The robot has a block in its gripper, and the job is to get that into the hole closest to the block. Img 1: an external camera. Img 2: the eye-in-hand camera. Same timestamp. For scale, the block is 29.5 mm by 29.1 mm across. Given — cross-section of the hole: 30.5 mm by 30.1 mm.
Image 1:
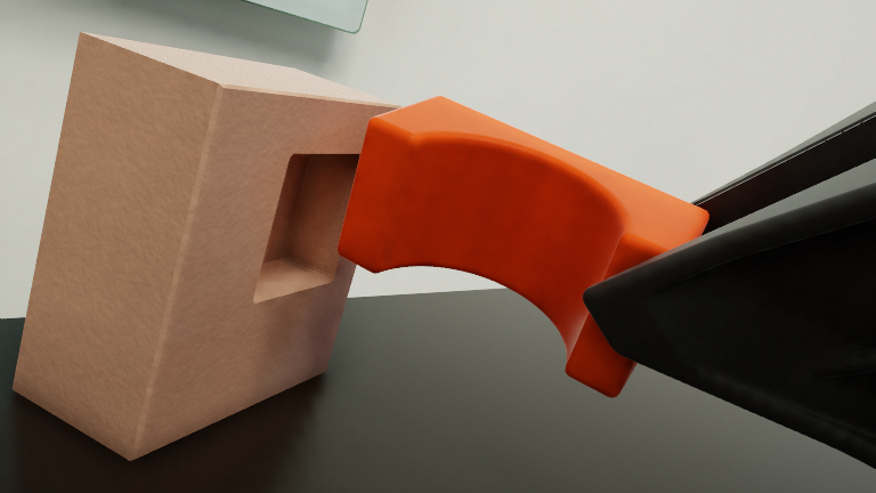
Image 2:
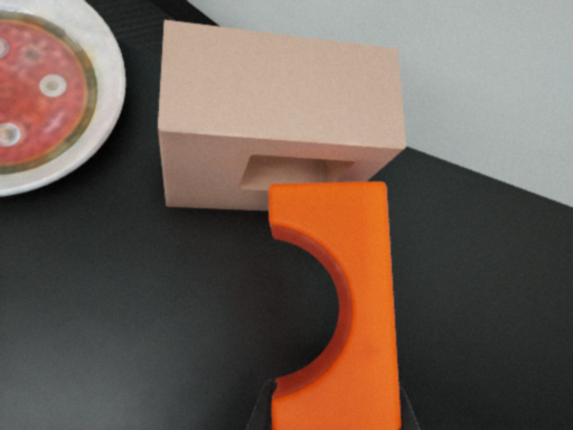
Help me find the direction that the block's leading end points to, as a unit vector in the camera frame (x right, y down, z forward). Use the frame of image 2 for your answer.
[-0.02, -0.98, 0.18]
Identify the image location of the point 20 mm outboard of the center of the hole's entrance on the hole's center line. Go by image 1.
[396, 259]
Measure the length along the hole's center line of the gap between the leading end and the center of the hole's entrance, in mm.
10 mm
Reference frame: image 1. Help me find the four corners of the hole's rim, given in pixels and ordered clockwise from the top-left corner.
[290, 153], [369, 153], [332, 282], [251, 304]
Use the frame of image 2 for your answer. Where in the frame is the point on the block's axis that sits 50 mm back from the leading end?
[330, 385]
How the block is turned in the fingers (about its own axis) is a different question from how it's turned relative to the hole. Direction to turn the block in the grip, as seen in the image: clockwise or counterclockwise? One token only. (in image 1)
counterclockwise
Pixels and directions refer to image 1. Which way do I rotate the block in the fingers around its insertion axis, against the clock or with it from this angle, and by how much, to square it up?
Against the clock, 4.9°
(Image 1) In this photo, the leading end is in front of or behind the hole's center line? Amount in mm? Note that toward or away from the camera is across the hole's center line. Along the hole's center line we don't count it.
Behind, 1 mm
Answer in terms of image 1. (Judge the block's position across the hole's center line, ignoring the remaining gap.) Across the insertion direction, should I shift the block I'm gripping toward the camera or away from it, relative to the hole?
I should shift it toward the camera.
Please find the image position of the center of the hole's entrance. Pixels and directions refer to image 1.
[313, 224]
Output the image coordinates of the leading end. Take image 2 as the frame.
[323, 194]
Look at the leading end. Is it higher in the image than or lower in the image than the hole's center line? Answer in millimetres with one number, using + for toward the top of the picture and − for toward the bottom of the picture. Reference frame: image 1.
16
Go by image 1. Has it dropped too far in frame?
No
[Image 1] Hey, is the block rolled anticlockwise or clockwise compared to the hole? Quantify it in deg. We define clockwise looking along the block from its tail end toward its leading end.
Anticlockwise, 12.5°
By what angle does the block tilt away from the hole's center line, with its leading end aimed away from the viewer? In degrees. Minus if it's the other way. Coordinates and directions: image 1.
-2.3
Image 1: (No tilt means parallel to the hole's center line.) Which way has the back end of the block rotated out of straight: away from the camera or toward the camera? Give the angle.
Away from the camera, 2.3°
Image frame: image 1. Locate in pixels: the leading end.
[387, 170]
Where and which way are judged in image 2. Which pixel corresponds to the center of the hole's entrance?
[292, 176]
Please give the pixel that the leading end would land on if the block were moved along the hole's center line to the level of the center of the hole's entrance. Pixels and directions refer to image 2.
[321, 159]
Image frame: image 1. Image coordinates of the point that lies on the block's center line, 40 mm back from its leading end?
[565, 255]
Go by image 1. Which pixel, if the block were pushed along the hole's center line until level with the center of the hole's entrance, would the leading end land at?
[345, 154]
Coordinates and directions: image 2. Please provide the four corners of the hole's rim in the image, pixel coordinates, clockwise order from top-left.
[250, 154], [356, 161], [325, 193], [237, 189]
